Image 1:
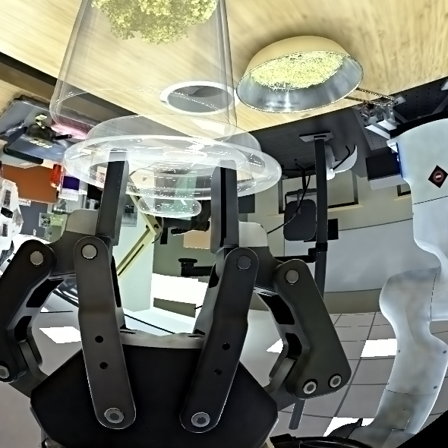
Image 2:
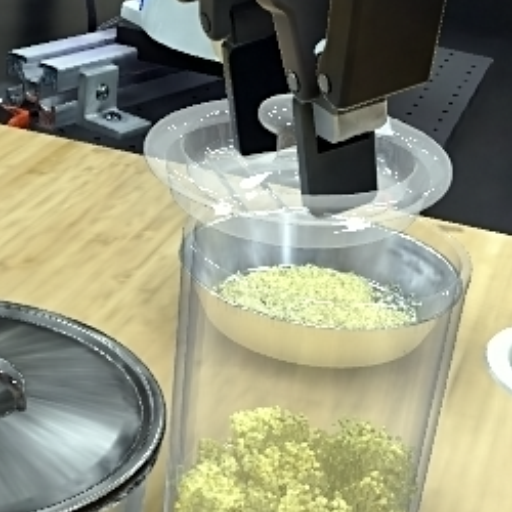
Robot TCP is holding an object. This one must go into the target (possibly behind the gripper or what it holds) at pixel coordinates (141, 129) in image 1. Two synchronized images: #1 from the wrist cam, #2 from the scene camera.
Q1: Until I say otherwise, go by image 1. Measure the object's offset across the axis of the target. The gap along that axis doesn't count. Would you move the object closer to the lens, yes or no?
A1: No

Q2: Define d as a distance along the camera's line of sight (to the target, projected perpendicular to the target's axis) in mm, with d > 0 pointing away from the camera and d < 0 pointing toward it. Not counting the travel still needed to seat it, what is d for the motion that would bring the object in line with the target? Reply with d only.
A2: 4

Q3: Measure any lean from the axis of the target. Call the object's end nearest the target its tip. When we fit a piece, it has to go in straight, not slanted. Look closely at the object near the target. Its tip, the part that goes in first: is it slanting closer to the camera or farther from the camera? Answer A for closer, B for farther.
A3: B

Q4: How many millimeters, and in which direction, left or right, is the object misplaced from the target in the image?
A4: 15 mm, right
